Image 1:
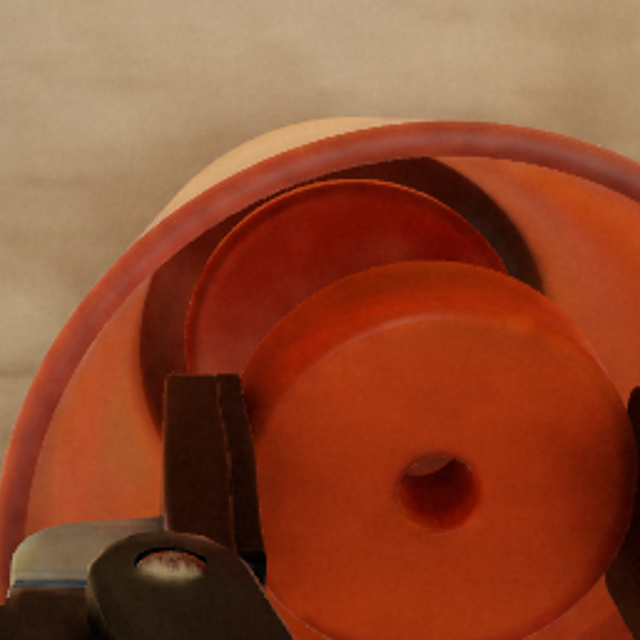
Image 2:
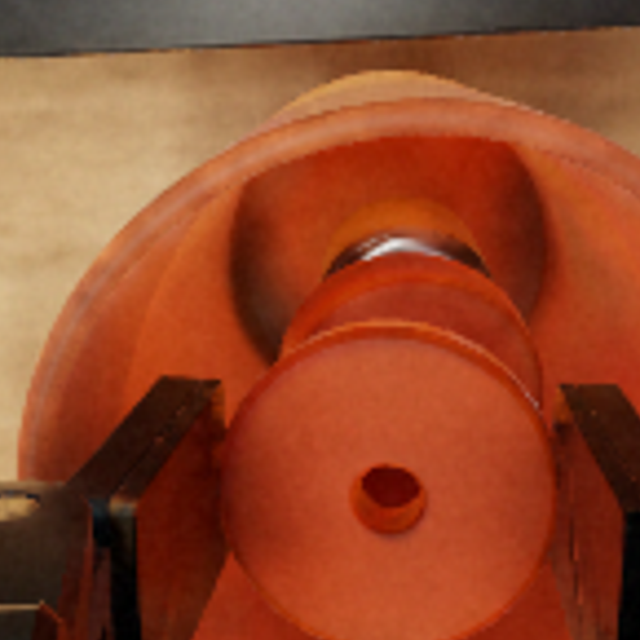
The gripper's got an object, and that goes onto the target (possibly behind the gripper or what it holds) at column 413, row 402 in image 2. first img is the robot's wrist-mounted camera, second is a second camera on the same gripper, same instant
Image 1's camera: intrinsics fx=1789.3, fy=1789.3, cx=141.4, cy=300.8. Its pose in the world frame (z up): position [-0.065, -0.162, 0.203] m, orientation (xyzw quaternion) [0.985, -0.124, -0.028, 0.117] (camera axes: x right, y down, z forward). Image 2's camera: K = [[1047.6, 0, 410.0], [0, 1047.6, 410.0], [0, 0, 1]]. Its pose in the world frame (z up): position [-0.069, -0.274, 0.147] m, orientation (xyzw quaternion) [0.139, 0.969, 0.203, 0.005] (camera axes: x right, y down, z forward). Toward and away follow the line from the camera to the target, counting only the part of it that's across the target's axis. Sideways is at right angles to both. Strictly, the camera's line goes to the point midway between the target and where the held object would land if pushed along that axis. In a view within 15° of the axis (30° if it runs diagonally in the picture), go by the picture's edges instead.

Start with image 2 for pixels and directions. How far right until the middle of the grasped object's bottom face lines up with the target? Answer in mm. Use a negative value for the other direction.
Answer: 3.6

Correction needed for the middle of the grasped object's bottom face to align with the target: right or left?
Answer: Right

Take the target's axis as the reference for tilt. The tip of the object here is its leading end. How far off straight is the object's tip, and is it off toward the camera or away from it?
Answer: 7°, away from the camera

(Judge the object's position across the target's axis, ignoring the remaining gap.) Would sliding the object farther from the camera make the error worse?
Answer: No

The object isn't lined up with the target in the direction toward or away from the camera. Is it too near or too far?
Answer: Too near
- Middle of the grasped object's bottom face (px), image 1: (419, 440)
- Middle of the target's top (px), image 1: (355, 346)
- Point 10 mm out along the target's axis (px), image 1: (363, 371)
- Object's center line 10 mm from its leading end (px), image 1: (437, 488)
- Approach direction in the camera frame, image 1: [0.03, -0.24, 0.97]
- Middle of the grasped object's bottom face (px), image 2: (392, 476)
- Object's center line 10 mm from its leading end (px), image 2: (390, 507)
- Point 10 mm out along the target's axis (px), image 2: (417, 431)
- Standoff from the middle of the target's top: 26.7 mm
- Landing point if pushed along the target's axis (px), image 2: (386, 389)
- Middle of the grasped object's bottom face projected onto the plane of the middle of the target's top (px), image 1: (389, 365)
